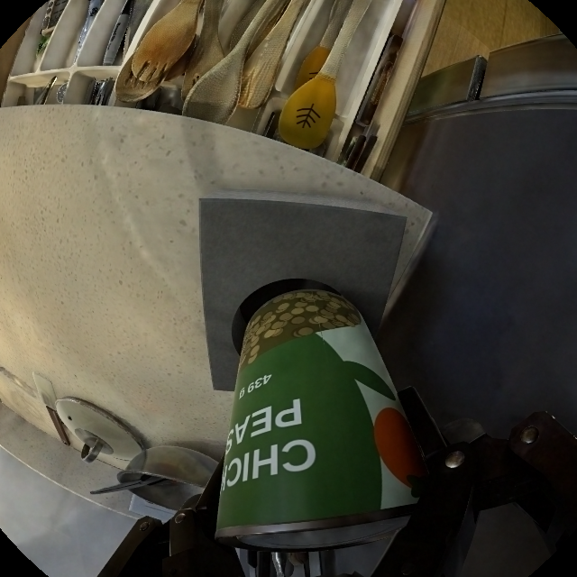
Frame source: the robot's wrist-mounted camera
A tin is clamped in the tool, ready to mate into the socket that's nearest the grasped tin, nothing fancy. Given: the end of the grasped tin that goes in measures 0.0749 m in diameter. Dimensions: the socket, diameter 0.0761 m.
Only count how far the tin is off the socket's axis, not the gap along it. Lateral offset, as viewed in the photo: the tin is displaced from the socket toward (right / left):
Right
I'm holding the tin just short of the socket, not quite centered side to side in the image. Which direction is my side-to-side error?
Rightward.
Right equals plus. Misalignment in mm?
6.3 mm
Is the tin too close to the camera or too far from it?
Too far
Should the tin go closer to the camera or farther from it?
Closer
